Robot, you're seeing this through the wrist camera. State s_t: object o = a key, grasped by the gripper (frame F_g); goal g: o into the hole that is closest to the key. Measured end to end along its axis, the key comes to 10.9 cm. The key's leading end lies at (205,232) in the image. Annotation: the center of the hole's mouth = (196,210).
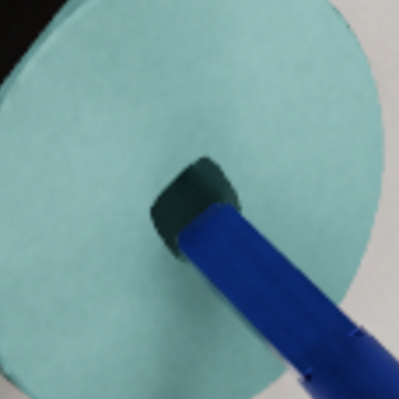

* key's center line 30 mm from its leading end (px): (345,371)
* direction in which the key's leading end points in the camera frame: [-0.50, -0.55, 0.67]
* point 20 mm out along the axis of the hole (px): (297,263)
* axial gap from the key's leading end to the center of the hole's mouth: 3 mm
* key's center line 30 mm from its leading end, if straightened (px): (367,319)
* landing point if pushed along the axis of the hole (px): (190,224)
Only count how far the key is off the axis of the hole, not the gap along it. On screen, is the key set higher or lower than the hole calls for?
lower
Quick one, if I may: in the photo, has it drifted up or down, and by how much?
Down, 2 mm
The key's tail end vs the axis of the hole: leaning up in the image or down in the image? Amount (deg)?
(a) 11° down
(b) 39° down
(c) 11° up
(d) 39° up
a
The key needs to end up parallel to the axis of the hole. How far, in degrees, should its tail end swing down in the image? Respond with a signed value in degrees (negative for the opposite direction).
-11
